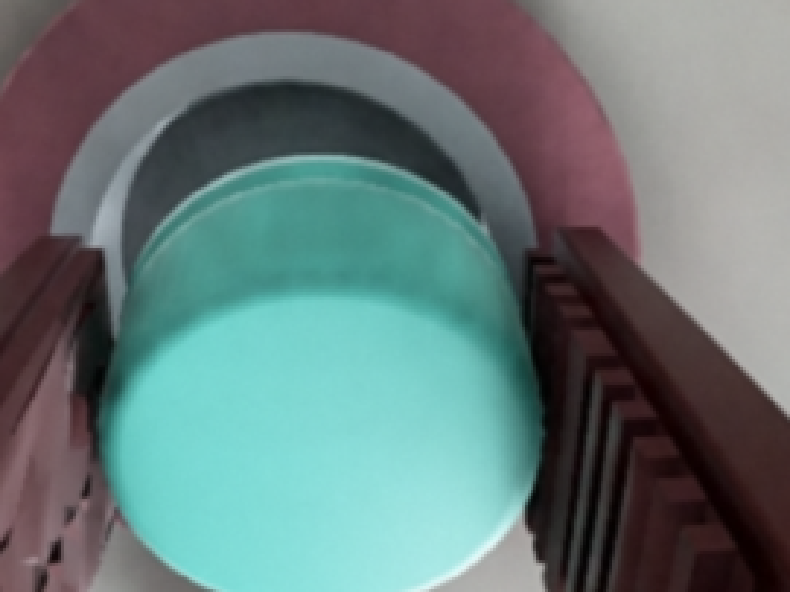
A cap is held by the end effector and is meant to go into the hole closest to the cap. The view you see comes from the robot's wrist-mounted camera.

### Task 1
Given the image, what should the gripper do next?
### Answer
Tilt the cap's rear end 9° to the left and 11° toward the viewer, pivoting on its leading end. Shift the cap 4.0 mm to the left and 2.0 mm toward the viewer. Then push it straight in.

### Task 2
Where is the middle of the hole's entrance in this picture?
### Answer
[287, 286]

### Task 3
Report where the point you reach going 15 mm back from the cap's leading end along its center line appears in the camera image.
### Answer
[321, 452]

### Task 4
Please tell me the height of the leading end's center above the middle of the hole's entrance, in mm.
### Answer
4.5 mm

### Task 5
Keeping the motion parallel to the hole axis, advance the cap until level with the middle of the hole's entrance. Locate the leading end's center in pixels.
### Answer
[324, 320]

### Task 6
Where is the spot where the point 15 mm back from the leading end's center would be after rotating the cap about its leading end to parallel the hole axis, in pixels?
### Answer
[301, 412]

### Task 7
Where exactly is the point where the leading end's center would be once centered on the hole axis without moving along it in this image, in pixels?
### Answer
[281, 302]
